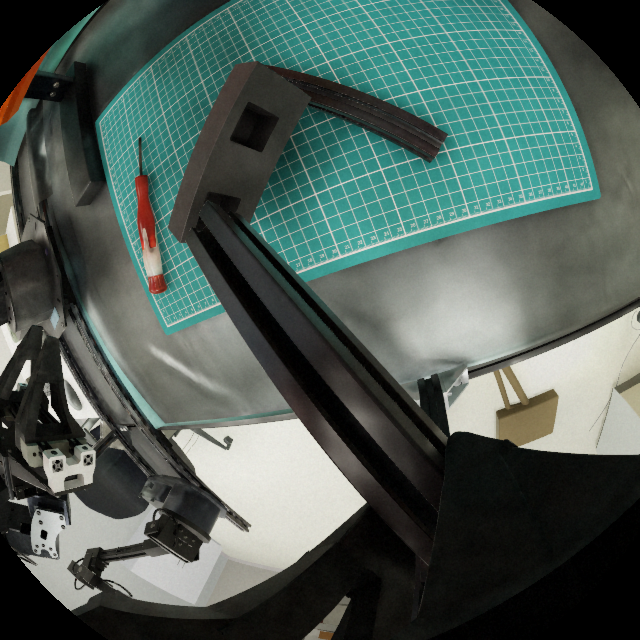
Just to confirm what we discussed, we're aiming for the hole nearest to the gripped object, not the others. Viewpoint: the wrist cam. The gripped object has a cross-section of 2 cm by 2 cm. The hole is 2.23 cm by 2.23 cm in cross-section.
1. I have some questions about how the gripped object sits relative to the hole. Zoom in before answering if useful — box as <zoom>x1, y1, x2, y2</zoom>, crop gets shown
<zoom>60, 50, 350, 340</zoom>
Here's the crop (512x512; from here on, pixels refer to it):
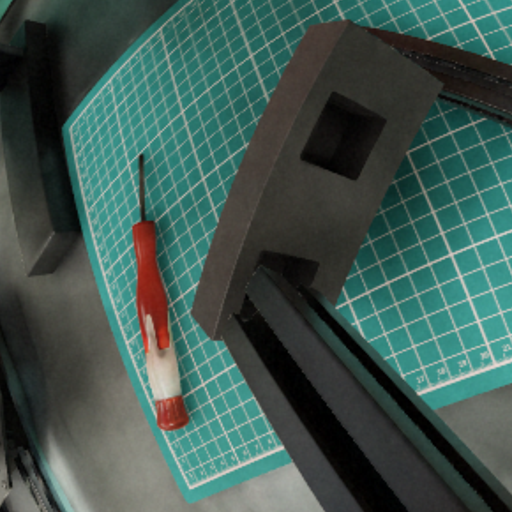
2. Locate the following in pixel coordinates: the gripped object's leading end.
[270, 313]
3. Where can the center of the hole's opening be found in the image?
[279, 288]
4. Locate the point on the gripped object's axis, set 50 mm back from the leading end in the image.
[370, 443]
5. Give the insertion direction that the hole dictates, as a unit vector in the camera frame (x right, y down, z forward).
[-0.69, -0.61, 0.40]
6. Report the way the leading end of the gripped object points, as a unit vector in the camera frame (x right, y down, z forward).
[-0.60, -0.68, 0.41]
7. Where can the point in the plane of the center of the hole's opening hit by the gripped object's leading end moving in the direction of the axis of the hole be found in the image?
[232, 278]
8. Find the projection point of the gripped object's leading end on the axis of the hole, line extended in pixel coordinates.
[323, 323]
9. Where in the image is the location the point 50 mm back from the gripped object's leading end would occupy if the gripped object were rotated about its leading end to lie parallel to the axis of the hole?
[393, 422]
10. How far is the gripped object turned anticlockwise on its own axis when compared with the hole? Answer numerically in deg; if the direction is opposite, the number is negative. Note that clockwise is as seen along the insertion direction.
-10
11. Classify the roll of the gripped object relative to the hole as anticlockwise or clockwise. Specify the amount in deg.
clockwise, 10°
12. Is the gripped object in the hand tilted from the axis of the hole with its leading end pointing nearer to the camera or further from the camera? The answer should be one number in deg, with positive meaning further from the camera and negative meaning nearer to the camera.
1
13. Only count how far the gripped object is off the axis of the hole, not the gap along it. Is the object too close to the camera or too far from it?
Too close
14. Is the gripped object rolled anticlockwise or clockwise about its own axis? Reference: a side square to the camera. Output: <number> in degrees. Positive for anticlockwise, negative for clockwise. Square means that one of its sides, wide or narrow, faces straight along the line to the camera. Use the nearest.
27
